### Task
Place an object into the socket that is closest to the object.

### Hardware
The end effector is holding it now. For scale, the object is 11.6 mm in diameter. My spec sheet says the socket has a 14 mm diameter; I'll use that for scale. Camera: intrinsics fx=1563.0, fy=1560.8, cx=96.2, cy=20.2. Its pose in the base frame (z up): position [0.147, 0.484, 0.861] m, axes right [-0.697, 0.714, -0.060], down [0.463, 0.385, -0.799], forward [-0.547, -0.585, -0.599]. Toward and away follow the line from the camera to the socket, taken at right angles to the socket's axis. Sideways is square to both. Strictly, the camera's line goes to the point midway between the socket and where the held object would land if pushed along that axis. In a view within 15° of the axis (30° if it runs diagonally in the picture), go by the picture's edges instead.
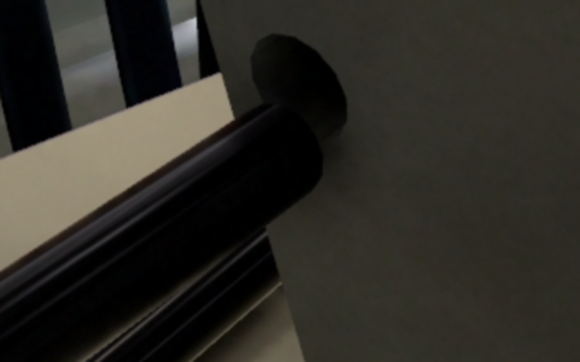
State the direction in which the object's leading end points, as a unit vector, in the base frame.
[-0.98, -0.08, -0.20]
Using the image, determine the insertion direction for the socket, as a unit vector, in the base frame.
[-1.00, 0.00, 0.00]
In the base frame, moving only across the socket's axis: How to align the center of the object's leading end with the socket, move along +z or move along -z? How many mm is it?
6.5 mm +z
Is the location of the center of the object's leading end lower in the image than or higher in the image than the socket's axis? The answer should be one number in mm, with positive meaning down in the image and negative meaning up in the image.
+4.2
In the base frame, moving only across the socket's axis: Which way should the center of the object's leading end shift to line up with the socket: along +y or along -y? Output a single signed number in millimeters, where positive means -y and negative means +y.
+0.6
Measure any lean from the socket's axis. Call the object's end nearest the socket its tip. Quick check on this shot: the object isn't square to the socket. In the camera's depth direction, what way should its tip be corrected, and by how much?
Toward the camera, 12.1°
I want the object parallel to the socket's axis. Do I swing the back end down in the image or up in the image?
down
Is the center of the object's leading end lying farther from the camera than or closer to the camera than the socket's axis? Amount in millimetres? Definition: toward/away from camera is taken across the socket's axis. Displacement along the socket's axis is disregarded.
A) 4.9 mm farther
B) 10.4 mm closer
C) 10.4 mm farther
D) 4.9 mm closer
A
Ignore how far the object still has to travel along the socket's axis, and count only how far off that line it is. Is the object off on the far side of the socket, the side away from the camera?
Yes
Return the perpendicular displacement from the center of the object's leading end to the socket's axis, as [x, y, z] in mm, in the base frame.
[0.0, -0.6, 6.5]
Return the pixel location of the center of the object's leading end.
(279, 150)
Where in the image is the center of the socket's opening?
(298, 88)
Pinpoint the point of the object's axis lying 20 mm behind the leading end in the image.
(174, 224)
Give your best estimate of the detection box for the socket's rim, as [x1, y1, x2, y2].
[251, 33, 347, 141]
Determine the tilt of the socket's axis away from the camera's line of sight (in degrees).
52.3
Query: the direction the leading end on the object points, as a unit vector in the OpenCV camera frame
[0.63, -0.33, 0.70]
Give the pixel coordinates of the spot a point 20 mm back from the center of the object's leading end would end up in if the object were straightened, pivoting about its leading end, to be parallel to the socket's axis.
(160, 246)
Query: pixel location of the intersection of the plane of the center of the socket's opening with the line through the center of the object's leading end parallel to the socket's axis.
(300, 133)
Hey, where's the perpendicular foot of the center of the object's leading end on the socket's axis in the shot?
(276, 104)
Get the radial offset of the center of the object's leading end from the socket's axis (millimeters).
6.5
